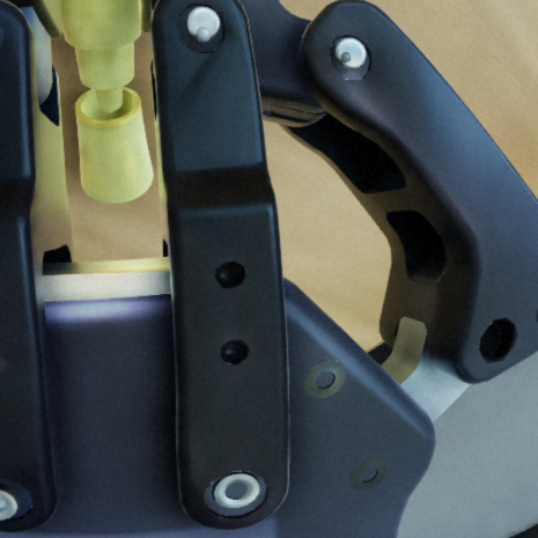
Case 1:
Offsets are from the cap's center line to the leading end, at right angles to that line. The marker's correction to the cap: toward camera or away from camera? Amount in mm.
Away from camera, 6.9 mm.
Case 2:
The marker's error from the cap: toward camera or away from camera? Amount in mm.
Toward camera, 6.9 mm.
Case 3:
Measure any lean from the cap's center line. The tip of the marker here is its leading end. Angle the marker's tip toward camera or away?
away
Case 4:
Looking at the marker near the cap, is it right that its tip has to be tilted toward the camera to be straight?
No
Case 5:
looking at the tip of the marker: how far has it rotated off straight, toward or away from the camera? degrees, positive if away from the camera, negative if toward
-4°
